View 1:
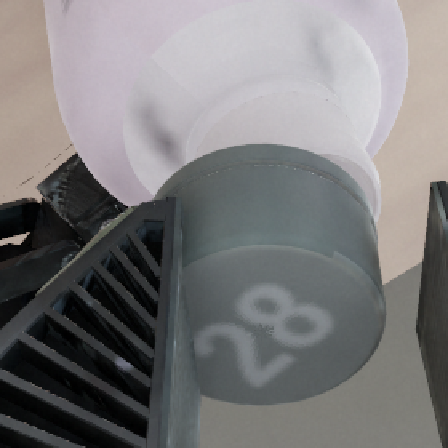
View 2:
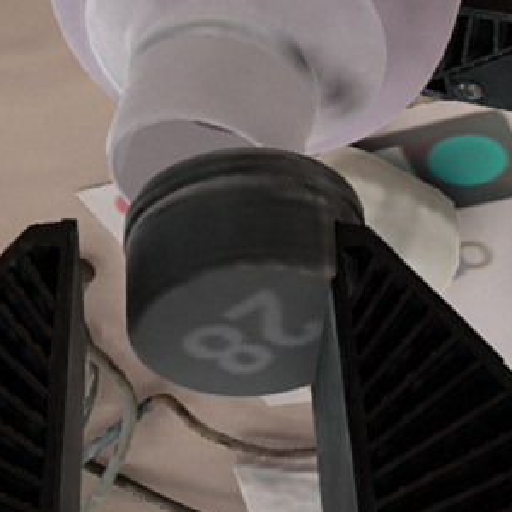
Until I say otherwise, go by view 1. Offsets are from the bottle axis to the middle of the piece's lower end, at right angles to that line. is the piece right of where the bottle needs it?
no

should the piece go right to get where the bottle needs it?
yes

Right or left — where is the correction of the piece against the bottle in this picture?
Right

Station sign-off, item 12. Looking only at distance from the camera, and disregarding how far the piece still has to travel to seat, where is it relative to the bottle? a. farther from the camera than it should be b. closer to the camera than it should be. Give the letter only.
b

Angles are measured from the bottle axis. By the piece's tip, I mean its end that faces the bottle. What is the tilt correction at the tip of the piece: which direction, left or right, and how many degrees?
Left, 12°
